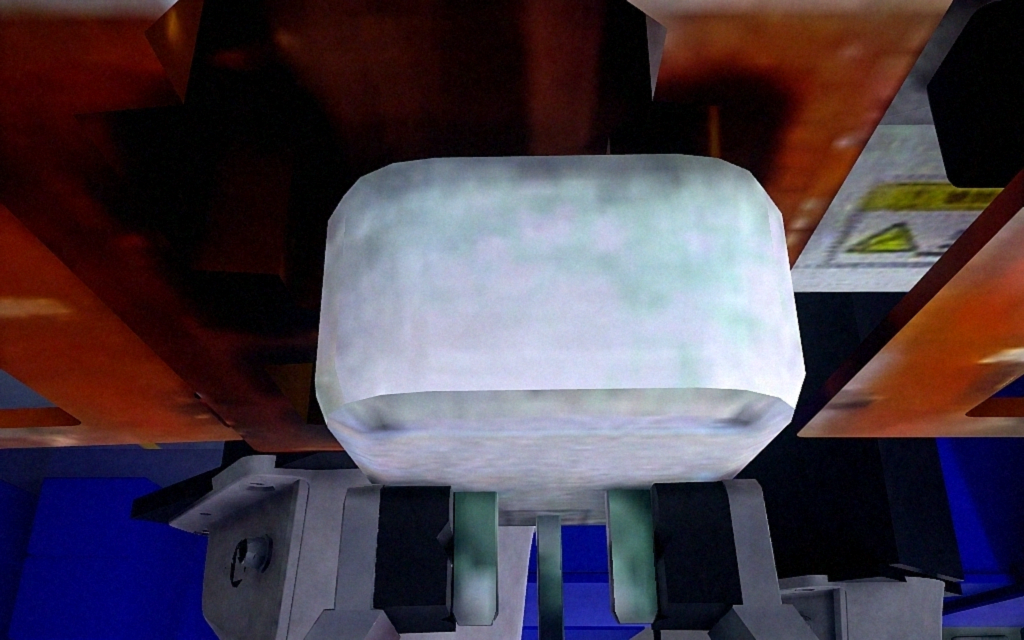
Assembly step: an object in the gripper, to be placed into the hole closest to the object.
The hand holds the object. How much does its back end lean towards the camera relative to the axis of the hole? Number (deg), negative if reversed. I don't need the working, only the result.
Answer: -1.8

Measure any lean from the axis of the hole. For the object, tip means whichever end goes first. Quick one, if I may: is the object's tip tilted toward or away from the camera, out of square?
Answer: Toward

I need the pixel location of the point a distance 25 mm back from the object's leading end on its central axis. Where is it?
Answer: (551, 444)

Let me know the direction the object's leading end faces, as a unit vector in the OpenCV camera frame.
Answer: [-0.01, -0.92, 0.39]

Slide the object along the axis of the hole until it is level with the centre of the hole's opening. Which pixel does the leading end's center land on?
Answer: (546, 217)

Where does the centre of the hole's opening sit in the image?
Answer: (435, 203)

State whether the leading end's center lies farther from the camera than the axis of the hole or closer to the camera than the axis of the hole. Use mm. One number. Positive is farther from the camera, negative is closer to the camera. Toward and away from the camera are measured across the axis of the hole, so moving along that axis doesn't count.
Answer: 3.8

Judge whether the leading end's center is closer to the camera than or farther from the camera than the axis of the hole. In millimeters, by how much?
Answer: 3.8 mm farther

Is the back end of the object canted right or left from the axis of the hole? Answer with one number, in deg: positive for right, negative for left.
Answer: 0.7

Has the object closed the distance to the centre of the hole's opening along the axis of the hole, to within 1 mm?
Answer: No

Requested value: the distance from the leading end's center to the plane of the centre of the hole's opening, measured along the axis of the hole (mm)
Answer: 12.2

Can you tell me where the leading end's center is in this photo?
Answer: (547, 285)
